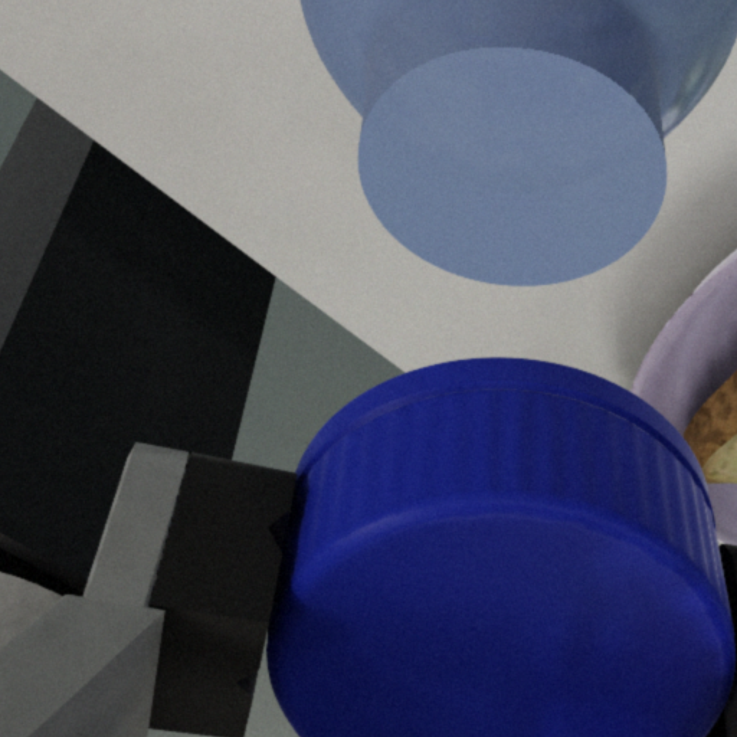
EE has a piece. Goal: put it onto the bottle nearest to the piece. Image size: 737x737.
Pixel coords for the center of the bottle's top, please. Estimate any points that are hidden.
[510, 176]

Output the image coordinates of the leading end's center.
[498, 524]

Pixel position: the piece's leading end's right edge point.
[709, 530]

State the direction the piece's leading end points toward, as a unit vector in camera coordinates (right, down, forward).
[0.01, -0.47, 0.88]

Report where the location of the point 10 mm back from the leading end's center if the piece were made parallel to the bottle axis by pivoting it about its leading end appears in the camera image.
[494, 619]

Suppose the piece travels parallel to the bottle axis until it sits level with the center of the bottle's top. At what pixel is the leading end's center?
[510, 264]

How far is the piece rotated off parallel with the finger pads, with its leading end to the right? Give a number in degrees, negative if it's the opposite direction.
0.6

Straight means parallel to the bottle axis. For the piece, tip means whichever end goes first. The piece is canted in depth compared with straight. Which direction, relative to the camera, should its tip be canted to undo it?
Toward the camera

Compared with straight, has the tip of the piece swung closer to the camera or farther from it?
farther

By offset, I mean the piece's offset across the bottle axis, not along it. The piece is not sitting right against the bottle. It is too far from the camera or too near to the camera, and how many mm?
Too far from the camera, by 13.6 mm.

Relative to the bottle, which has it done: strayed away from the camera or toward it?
away

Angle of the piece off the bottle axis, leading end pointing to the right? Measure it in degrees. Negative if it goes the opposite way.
-2.1
